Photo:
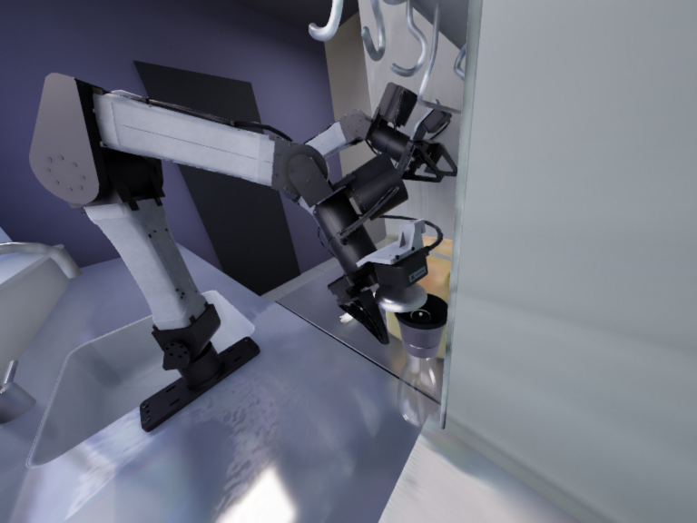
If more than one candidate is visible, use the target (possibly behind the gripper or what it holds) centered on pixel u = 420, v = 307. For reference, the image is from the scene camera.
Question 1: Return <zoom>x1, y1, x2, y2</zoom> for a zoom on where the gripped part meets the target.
<zoom>340, 230, 490, 380</zoom>
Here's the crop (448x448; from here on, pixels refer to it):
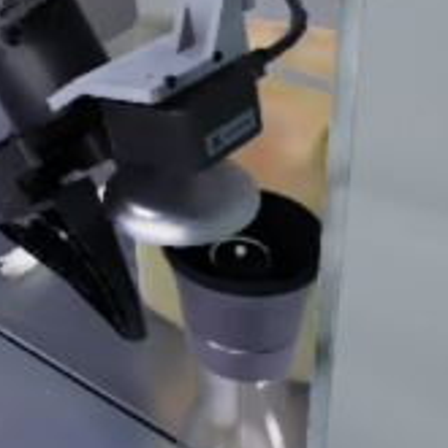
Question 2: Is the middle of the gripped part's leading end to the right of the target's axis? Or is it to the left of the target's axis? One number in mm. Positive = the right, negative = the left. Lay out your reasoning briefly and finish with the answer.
Leading end at [178, 196], target at [240, 229]
Gap along the axis ≈ 3.7 mm
Pushed straight on, it lands at [179, 204]
Its miss has a component of 61.3 px to the left
Scale that way ≈ 2.61 px/mm
Offset = 61.3 / 2.61 = 23.5 mm
Answer: -23.5
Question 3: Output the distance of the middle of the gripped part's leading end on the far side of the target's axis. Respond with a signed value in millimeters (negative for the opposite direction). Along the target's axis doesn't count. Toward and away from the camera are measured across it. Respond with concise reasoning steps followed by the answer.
Leading end at [178, 196], target at [240, 229]
Gap along the axis ≈ 3.7 mm
Pushed straight on, it lands at [179, 204]
Its miss has a component of 23.1 px further from the camera
Scale that way ≈ 1.49 px/mm
Offset = 23.1 / 1.49 = 15.5 mm
Answer: 15.5
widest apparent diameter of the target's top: 172 px
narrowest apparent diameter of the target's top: 98 px
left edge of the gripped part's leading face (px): [103, 195]
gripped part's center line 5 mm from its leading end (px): [178, 186]
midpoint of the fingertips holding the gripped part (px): [177, 299]
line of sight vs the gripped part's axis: 55°
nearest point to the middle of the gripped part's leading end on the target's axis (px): [240, 222]
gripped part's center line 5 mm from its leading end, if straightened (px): [178, 186]
